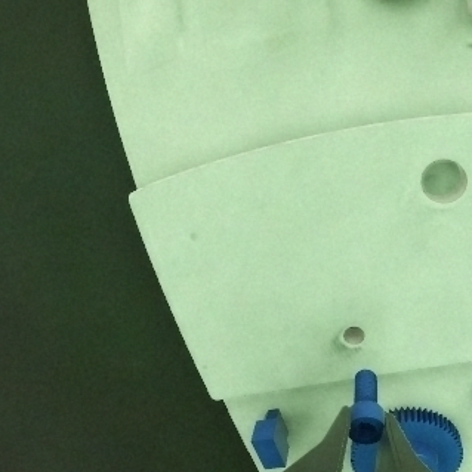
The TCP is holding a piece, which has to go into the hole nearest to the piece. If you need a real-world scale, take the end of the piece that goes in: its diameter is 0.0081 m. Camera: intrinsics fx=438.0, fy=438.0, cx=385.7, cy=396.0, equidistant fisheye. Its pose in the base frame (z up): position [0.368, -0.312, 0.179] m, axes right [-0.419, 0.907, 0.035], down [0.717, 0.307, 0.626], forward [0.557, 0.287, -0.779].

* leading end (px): (365, 378)
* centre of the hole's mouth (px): (354, 336)
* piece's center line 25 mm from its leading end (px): (365, 424)
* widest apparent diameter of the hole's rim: 21 px
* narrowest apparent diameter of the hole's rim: 18 px
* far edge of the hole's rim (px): (353, 345)
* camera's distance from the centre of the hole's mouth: 18.6 cm
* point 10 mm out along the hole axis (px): (353, 348)
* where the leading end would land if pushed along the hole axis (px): (366, 335)
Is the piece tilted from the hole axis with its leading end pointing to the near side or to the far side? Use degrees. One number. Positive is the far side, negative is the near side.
-1
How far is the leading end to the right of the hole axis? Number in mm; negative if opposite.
5
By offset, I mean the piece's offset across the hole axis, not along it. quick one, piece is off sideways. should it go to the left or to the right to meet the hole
to the left
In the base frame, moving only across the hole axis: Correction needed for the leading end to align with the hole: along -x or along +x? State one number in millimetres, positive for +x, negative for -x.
2
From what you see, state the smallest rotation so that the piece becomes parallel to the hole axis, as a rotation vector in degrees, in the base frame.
[0, -1, 0]
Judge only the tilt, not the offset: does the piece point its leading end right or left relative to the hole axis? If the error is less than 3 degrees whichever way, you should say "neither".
neither
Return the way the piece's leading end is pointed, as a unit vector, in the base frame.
[-0.01, -0.01, -1.00]
